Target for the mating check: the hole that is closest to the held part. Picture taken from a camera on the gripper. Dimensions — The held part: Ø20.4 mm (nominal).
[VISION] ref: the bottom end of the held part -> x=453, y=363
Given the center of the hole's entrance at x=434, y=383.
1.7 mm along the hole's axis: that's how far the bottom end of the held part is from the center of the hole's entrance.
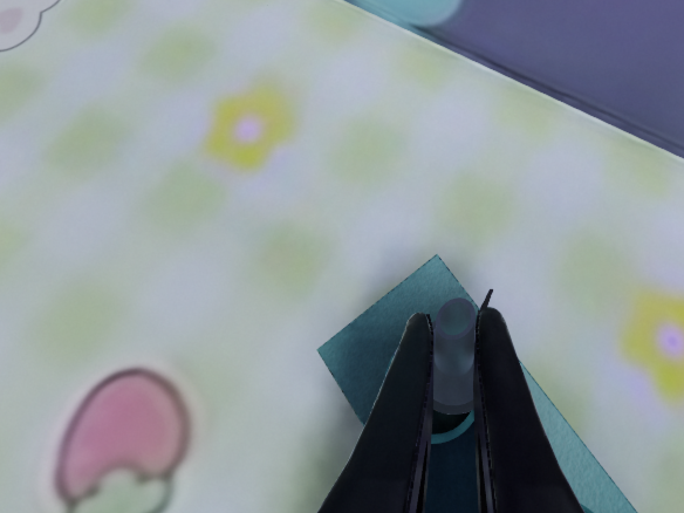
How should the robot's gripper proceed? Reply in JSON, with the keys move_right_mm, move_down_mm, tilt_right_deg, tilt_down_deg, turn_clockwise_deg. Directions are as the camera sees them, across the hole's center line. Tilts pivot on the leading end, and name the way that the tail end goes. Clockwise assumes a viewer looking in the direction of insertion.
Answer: {"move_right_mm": -4.4, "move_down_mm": 4.1, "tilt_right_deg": 1, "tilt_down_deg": 5, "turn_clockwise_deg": 0}
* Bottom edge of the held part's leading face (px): x=453, y=414
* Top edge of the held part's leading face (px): x=454, y=317
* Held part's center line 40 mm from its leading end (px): x=454, y=326
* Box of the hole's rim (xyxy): [383, 329, 484, 443]
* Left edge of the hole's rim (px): x=383, y=383
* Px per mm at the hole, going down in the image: 4.9
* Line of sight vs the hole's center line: 1°
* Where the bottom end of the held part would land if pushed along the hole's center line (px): x=453, y=363
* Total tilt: 5°
